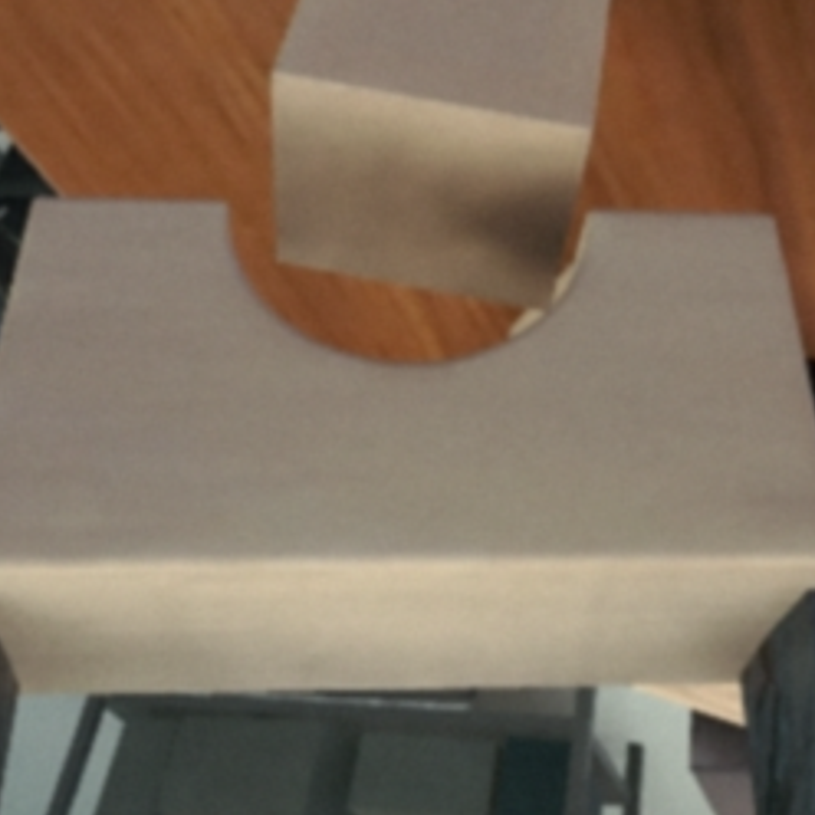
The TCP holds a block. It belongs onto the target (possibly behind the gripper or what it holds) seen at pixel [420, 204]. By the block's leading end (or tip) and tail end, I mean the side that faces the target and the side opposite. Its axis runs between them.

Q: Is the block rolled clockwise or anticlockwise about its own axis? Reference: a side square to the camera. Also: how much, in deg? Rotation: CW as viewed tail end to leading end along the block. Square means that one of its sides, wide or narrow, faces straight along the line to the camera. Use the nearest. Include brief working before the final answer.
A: Across its leading end, its midline runs from (55, 285) to (736, 296)
Square to the camera, that would run from (58, 292) to (739, 289)
So it's rolled about 2° clockwise
=> Clockwise, 2 degrees
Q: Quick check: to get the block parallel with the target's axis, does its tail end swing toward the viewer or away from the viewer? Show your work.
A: If it were straight, the block would be seen about 58° from end-on
It's seen about 61° from end-on
Its tail end leans 61 - 58 = 3° away from the viewer, so its leading end points toward the viewer
=> Toward
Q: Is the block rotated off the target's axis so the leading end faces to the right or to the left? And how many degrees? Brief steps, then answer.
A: Leading end at (405, 291)
20 mm back along its center line: (401, 518)
If it were straight, that would be at (353, 508)
The difference has a component of 49.2 px to the right
At about 12.66 px/mm, that's 49.2 / 12.66 = 3.9 mm
Its tail end leans asin(3.9 / 20) = 11° that way, so its leading end points to the left
=> Left, 11 degrees
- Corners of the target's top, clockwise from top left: (265, 71), (597, 132), (551, 318), (271, 264)
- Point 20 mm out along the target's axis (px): (374, 396)
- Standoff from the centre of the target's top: 9.6 mm
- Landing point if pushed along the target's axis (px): (425, 204)
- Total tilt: 11 degrees
